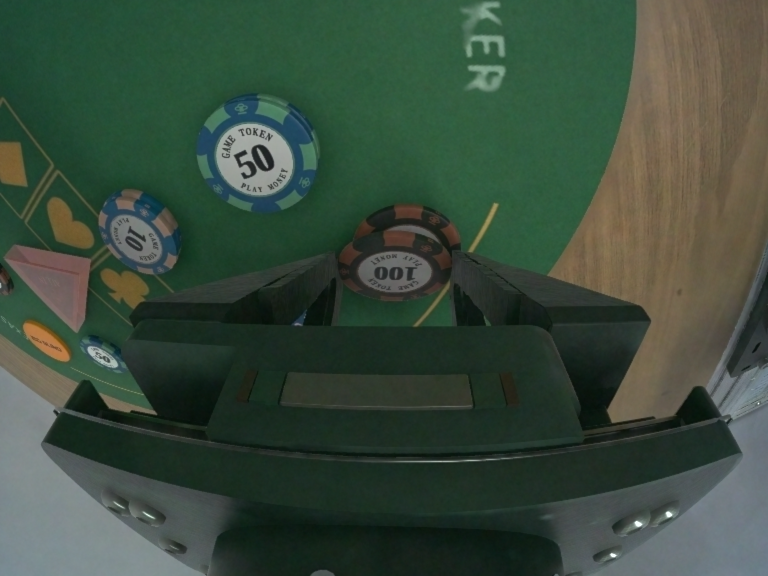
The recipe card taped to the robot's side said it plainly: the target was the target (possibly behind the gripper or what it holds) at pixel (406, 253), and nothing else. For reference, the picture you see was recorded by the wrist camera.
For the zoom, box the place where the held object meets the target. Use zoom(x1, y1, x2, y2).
zoom(270, 100, 510, 340)
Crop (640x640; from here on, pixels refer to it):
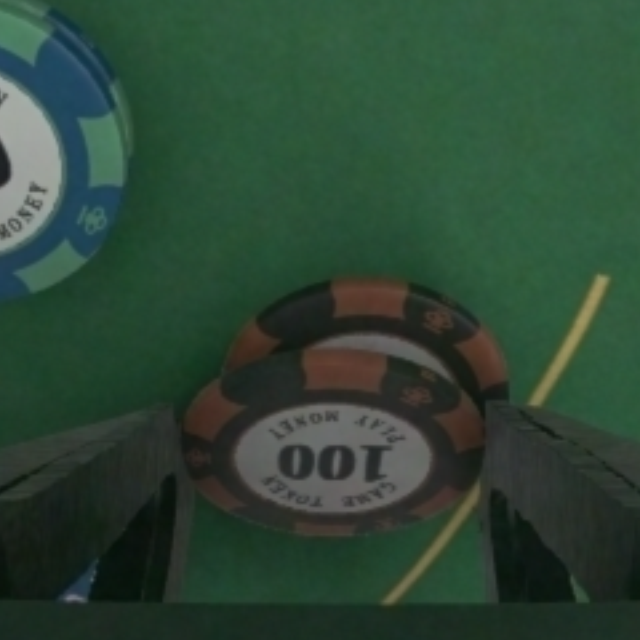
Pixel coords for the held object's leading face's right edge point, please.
(484,443)
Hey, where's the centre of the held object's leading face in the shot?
(333,442)
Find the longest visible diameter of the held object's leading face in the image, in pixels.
305 px
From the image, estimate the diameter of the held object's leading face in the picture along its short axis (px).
174 px
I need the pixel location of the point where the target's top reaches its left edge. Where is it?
(217,410)
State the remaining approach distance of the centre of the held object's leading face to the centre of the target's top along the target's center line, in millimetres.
6.6 mm
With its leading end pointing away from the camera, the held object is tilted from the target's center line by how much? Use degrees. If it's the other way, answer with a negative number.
-13.0
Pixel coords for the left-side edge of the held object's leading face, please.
(182,443)
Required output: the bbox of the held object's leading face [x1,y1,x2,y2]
[181, 344, 485, 519]
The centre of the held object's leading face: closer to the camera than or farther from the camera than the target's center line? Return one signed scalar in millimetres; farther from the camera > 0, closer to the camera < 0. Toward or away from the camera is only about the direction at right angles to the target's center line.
0.0
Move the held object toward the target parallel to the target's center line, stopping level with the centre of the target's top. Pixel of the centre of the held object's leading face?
(333,410)
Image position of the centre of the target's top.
(364,410)
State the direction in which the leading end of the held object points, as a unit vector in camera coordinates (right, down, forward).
[0.02, -0.86, 0.52]
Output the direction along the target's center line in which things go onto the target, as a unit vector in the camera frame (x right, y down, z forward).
[0.03, -0.72, 0.70]
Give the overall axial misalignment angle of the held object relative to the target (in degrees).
13.0°
